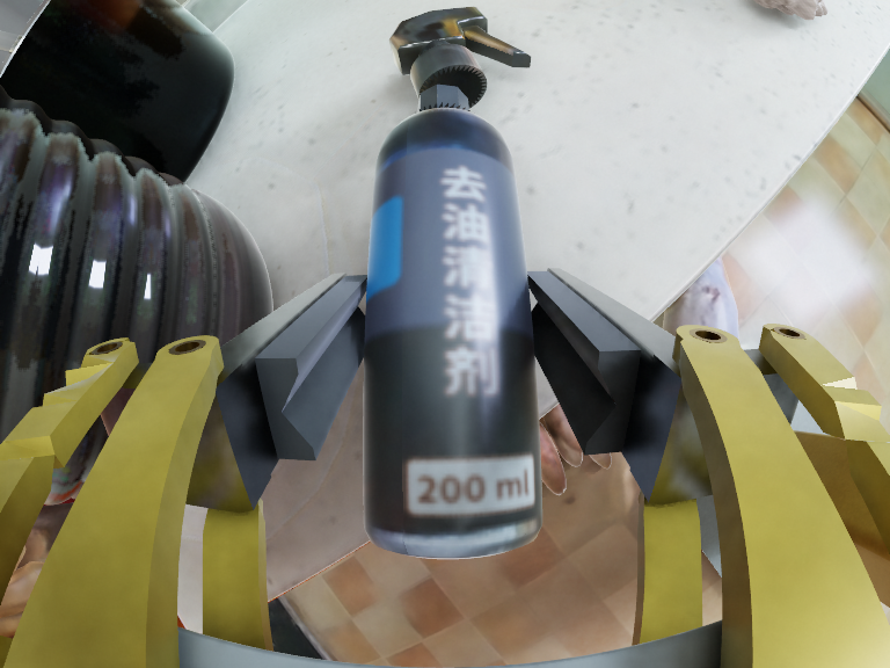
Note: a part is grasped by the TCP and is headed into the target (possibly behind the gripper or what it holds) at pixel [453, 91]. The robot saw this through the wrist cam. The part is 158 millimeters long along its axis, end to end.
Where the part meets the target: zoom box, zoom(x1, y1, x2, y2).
zoom(360, 20, 570, 230)
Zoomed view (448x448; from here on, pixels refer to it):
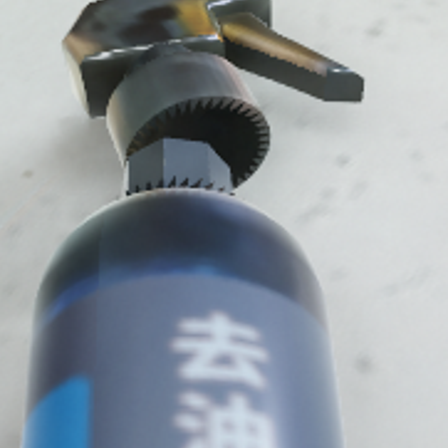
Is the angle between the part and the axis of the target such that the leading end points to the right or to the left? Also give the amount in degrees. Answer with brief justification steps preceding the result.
Leading end at [175, 176]
50 mm back along its center line: [181, 383]
If it were straight, that would be at [258, 381]
The difference has a component of 71.2 px to the left
At about 6.16 px/mm, that's 71.2 / 6.16 = 11.6 mm
Its back end leans asin(11.6 / 50) = 13° that way, so its leading end points to the right
Answer: right, 13°
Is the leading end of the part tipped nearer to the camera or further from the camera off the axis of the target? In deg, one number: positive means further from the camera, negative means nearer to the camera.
7
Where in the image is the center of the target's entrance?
[199, 153]
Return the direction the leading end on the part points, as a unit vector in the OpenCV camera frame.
[-0.02, -0.96, 0.28]
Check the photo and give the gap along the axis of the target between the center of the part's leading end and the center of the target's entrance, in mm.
5.0 mm
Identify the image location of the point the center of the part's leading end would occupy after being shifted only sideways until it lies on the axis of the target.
[206, 170]
